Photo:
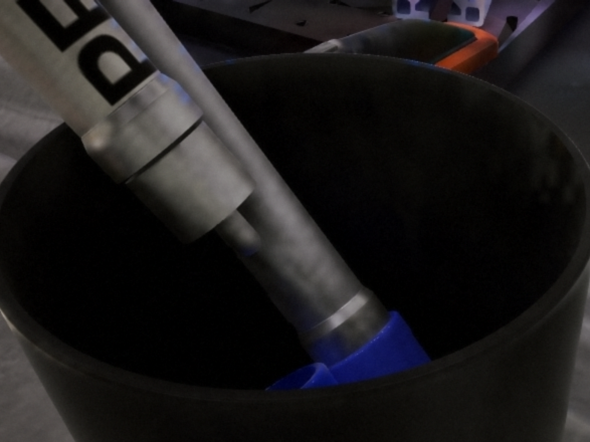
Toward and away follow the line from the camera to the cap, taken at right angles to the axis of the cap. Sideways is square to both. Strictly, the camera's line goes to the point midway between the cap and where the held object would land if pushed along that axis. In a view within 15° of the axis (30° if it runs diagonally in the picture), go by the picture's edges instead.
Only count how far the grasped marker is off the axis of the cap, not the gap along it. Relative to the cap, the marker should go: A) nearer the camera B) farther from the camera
B
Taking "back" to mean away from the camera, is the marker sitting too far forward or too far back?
too far forward
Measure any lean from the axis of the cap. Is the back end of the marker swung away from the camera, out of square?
No
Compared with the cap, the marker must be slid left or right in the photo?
Left
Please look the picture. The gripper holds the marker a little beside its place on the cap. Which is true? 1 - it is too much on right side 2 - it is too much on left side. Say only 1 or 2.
1
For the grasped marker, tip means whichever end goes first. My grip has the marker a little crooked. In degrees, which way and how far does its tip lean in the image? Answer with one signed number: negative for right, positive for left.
-7.9°
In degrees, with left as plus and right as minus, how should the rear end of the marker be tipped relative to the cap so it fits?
-7.9°
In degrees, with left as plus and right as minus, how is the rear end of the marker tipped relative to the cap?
+7.9°
